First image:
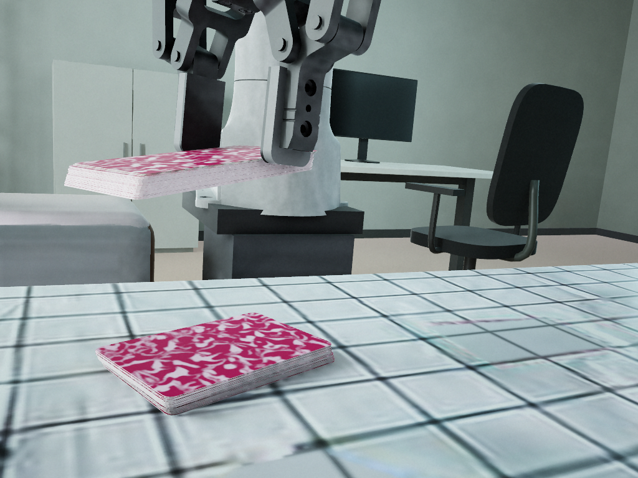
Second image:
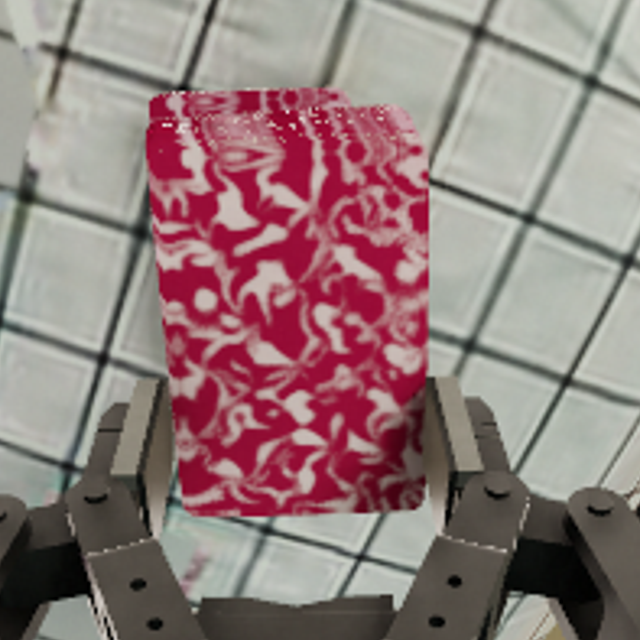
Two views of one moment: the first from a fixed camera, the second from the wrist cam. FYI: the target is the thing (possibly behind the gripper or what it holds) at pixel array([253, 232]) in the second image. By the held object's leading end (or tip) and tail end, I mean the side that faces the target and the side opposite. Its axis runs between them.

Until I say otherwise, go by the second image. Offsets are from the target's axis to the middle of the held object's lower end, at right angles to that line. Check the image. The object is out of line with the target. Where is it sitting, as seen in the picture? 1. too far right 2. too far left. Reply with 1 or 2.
1
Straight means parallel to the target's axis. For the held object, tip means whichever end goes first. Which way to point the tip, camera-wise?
Toward the camera.
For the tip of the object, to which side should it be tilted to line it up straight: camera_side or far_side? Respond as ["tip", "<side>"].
["tip", "camera_side"]
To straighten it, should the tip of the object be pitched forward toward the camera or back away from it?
The tip should be pitched forward toward the camera.
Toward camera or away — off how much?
9.1 mm toward the camera.
